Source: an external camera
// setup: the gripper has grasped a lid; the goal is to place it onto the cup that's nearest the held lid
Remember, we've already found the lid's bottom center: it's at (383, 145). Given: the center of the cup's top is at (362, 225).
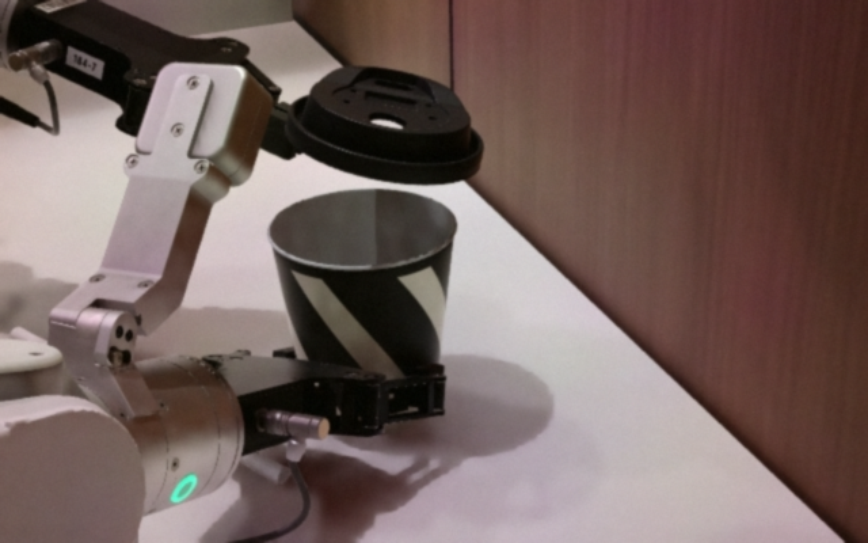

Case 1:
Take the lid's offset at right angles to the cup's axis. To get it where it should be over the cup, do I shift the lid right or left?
left
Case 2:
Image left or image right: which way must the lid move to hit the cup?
Image left
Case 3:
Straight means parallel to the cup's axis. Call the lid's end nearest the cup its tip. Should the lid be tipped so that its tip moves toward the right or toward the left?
Its tip should move toward the right.
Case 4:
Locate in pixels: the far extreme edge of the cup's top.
(361, 187)
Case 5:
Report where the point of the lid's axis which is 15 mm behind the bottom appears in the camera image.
(389, 114)
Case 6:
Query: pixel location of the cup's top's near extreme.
(363, 267)
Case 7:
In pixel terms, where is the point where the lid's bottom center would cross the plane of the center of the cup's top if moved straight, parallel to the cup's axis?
(386, 224)
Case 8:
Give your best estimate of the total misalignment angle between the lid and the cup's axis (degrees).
13°
